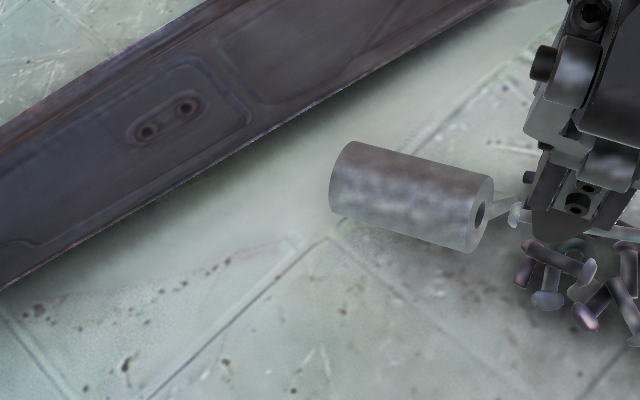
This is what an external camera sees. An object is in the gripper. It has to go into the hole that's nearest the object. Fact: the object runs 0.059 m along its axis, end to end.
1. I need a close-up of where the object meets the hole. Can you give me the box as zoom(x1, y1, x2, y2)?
zoom(410, 100, 630, 320)
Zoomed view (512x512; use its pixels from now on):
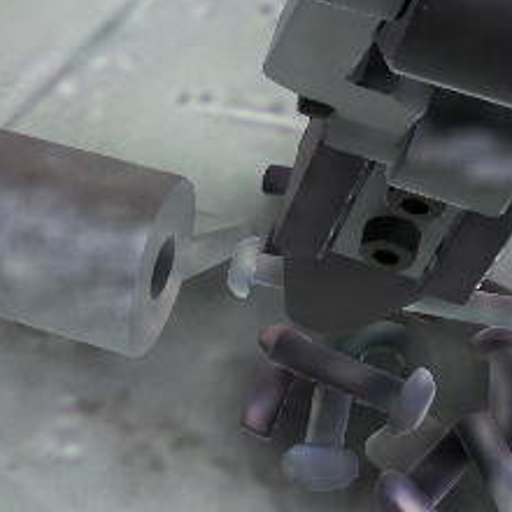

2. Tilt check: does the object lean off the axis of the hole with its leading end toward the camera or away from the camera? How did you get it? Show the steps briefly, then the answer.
If it were straight, the object would be seen about 78° from end-on
It's seen about 83° from end-on
Its tail end leans 83 - 78 = 5° away from the camera, so its leading end points toward the camera
Answer: toward

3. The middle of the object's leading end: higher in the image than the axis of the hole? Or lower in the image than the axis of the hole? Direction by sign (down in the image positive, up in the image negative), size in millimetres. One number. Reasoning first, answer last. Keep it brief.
Leading end at [228, 264], hole at [162, 267]
Gap along the axis ≈ 7.2 mm
Pushed straight in, it lands at [170, 248]
Its miss has a component of 21.0 px up in the image
Scale that way ≈ 8.36 px/mm
Offset = 21.0 / 8.36 = 2.5 mm
Answer: -2.5

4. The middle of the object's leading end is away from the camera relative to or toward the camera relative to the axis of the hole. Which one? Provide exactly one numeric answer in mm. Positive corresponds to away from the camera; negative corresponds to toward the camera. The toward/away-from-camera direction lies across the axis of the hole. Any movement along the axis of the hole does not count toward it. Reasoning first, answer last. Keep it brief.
Leading end at [228, 264], hole at [162, 267]
Gap along the axis ≈ 7.2 mm
Pushed straight in, it lands at [170, 248]
Its miss has a component of 2.4 px away from the camera
Scale that way ≈ 2.05 px/mm
Offset = 2.4 / 2.05 = 1.2 mm
Answer: 1.2
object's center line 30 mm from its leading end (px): [491, 310]
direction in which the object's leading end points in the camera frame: [-0.93, -0.17, 0.32]
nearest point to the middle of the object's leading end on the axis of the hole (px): [220, 283]
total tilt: 8°
